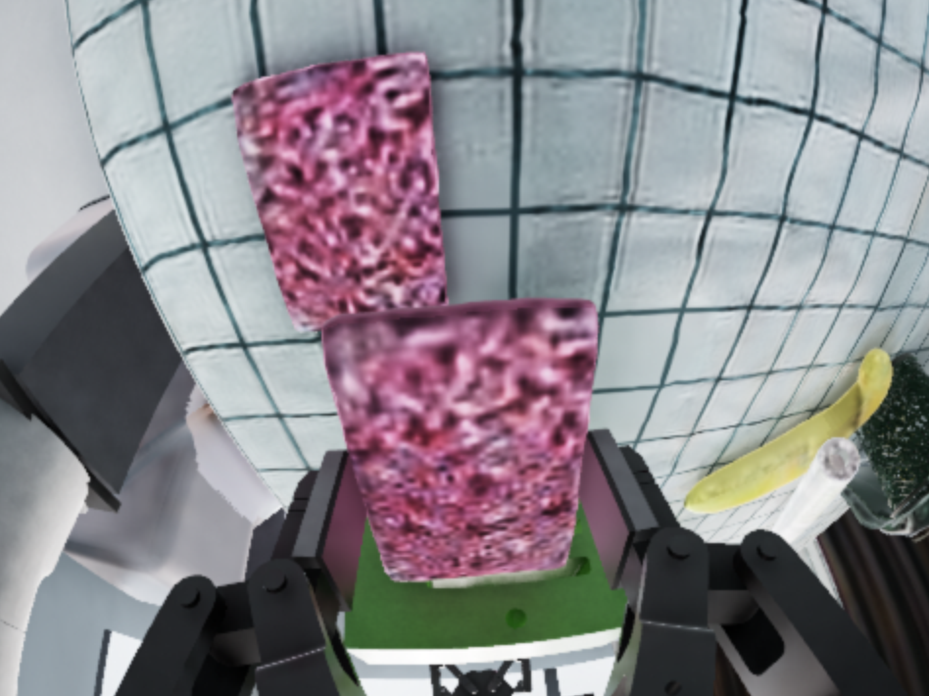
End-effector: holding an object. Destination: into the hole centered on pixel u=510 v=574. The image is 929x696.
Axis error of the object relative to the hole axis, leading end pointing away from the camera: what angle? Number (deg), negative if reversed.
-14
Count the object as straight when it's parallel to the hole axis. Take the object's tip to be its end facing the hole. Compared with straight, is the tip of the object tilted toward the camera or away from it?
The tip is tilted 14° toward the camera.
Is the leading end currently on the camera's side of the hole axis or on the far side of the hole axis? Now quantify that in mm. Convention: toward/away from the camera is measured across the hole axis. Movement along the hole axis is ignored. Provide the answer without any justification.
7.8 mm to the camera's side
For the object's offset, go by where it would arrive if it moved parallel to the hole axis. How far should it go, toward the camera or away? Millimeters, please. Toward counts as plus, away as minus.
-7.8 mm
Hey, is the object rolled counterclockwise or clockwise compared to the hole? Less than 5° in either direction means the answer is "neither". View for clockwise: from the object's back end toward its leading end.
neither
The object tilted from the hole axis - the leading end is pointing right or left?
Right
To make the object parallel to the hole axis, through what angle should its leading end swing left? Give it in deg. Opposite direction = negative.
7
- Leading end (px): [478, 573]
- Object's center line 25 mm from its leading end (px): [475, 527]
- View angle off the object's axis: 34°
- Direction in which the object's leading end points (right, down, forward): [0.03, 0.89, 0.46]
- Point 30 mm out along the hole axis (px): [519, 544]
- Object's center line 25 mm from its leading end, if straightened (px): [481, 546]
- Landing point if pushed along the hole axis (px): [477, 587]
